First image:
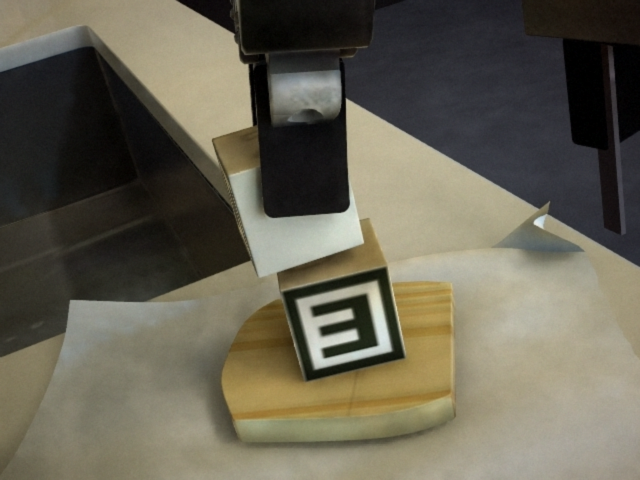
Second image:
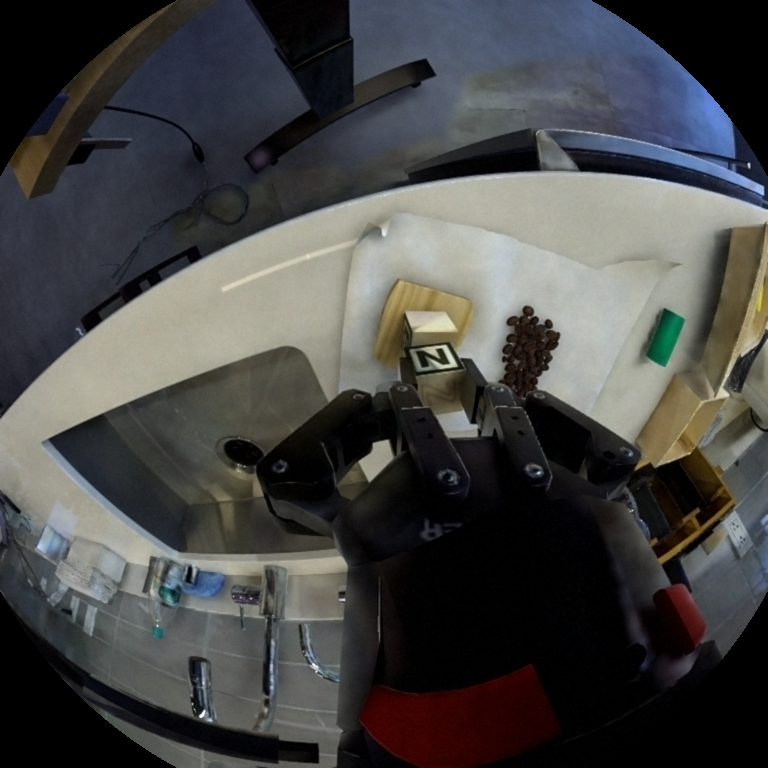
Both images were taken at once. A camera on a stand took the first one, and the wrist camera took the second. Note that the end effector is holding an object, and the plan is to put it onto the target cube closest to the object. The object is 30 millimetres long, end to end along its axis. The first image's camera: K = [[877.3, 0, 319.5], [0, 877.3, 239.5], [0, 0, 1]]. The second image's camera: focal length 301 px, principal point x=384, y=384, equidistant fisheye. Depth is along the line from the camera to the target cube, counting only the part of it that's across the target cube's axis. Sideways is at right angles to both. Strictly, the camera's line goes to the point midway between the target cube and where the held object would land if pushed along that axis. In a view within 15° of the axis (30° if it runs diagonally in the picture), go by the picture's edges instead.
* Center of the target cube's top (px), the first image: x=326, y=251
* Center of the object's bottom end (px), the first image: x=299, y=238
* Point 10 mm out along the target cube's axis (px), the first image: x=319, y=219
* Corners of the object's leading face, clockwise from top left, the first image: x=239, y=233, x=336, y=202, x=365, y=244, x=258, y=279
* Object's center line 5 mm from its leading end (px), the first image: x=295, y=223
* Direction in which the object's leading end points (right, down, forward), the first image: [0.22, 0.86, 0.46]
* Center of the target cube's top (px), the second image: x=432, y=352
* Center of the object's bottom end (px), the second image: x=427, y=364
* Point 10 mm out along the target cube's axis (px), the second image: x=436, y=360
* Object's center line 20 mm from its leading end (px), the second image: x=434, y=383
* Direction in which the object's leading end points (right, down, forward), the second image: [-0.09, -0.61, 0.79]
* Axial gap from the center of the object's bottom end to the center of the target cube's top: 4.0 mm
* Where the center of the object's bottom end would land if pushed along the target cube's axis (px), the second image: x=425, y=361
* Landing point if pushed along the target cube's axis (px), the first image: x=302, y=250
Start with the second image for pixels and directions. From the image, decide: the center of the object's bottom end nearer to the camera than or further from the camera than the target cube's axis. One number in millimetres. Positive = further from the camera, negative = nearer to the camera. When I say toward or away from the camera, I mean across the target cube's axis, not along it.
4.3
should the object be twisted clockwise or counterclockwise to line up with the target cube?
clockwise
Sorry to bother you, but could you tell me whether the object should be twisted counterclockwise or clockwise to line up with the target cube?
Clockwise
